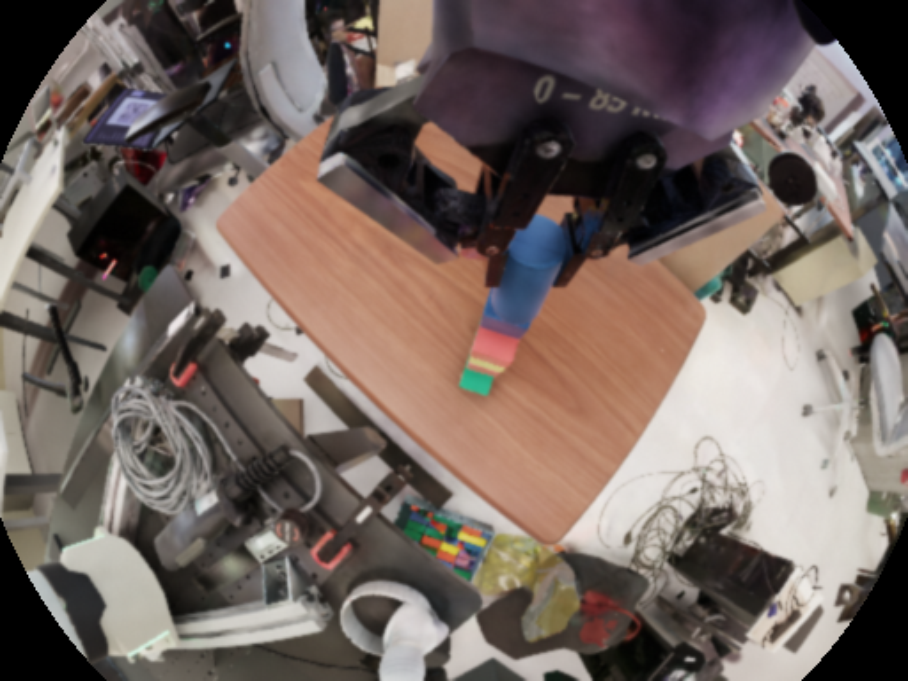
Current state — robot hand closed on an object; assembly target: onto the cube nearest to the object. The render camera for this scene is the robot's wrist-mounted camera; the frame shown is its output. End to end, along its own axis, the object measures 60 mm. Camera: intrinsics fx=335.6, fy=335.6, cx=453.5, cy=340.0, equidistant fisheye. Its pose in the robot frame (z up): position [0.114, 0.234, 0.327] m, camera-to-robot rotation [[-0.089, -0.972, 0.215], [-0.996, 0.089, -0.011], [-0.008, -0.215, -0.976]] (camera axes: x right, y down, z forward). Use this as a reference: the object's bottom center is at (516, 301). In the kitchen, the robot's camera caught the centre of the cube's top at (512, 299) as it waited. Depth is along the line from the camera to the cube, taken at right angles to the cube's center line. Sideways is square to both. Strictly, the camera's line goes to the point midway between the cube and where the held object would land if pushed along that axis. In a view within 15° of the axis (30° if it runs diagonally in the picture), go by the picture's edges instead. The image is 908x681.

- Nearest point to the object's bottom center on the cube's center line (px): (514, 295)

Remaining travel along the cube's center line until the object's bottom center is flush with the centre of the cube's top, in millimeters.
Hard to tell at this size: roughly 0 to 12 mm. A closer look would settle it.
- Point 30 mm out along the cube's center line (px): (521, 281)

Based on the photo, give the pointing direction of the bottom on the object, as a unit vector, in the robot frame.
[-0.13, -0.01, -0.99]
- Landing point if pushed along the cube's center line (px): (514, 305)
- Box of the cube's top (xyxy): [482, 271, 541, 329]
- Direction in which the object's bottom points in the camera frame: [0.03, 0.34, 0.94]

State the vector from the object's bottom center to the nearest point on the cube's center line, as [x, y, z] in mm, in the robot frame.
[3.9, 0.5, 0.0]

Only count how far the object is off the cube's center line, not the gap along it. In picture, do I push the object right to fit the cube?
No

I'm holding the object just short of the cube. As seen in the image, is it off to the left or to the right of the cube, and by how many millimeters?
To the right, 2.5 mm

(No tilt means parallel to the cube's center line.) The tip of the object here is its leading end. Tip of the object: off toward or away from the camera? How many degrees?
Toward, 6.1°

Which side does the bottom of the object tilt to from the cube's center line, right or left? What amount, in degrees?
Right, 4.4°

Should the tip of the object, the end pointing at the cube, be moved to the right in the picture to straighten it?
No
